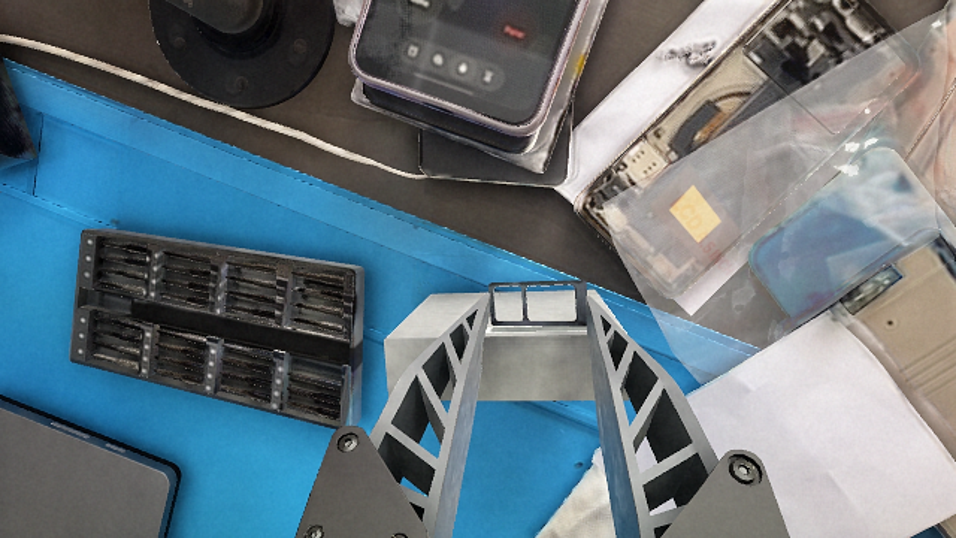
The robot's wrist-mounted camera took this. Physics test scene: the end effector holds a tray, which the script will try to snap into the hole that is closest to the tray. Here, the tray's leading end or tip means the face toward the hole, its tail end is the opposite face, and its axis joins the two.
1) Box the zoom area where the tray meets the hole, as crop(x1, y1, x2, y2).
crop(380, 220, 660, 500)
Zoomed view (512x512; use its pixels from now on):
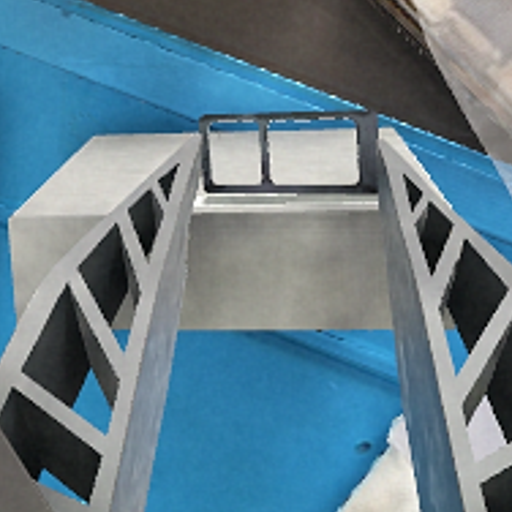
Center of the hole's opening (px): (293, 199)
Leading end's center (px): (291, 196)
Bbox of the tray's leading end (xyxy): [203, 194, 382, 197]
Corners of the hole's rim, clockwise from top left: (203, 196), (384, 193), (388, 202), (200, 205)
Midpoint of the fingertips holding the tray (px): (287, 146)
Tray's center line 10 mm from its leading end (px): (289, 138)
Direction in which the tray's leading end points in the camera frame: [0.02, 0.99, -0.10]
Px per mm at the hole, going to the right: 5.2
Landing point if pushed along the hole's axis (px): (292, 227)
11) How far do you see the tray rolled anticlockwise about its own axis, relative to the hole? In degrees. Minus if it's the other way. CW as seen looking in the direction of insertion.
-2
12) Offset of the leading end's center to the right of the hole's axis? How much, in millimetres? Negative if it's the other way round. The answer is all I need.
-0.3
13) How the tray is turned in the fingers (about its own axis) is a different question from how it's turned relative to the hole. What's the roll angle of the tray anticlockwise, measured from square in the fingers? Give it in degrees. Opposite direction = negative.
-2
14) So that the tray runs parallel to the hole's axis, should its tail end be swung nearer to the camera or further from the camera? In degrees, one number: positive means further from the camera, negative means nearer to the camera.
-14
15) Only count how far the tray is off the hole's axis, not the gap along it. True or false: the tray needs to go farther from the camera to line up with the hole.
True
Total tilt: 14 degrees
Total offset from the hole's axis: 18.1 mm
